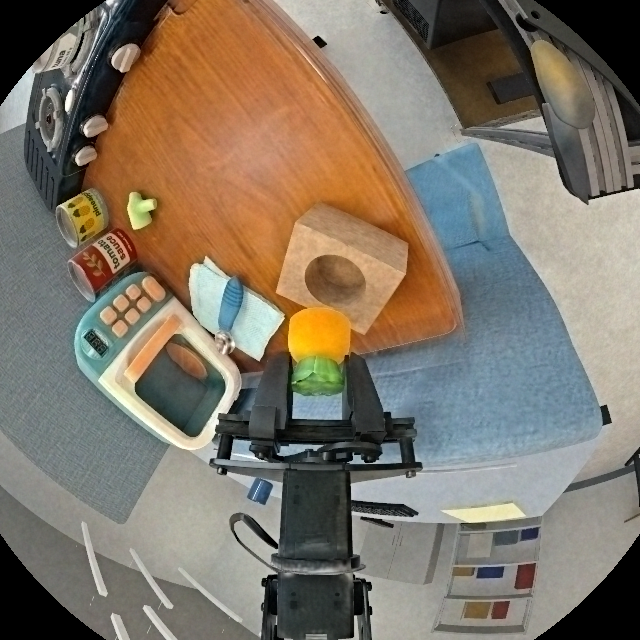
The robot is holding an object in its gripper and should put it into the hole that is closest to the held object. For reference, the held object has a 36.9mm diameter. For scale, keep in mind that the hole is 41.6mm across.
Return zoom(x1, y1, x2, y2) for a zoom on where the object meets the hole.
zoom(210, 210, 430, 430)
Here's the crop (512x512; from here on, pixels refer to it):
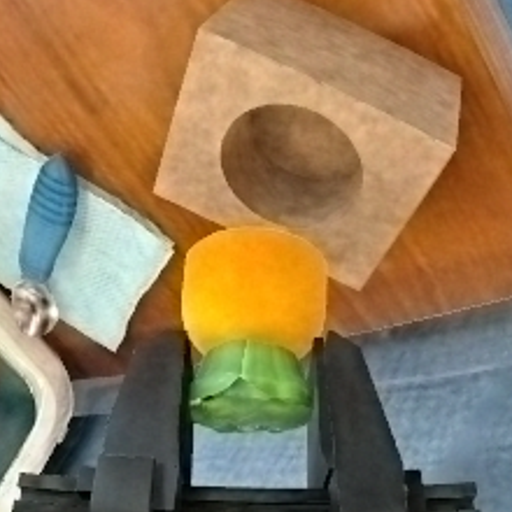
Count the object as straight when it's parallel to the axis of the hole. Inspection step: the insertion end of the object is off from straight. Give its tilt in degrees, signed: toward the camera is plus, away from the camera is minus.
12.6°
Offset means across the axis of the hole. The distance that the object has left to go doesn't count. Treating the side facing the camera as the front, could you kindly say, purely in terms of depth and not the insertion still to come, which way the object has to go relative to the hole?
Toward the front
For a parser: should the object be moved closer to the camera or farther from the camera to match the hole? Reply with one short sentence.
It should be moved closer to the camera.
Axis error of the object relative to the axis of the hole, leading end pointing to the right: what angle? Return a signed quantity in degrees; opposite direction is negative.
-19.4
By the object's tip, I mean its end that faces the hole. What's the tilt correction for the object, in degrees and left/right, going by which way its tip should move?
19.4° right
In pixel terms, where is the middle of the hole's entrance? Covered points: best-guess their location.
(289, 170)
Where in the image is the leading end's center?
(256, 262)
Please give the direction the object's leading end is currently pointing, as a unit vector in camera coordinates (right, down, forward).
[0.05, -0.87, 0.50]
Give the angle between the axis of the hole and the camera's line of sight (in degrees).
37.0 deg
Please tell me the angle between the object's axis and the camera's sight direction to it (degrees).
60.7 deg
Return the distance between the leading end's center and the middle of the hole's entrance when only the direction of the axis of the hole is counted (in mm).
25.8 mm
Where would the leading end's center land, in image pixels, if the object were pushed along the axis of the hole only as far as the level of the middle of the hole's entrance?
(283, 204)
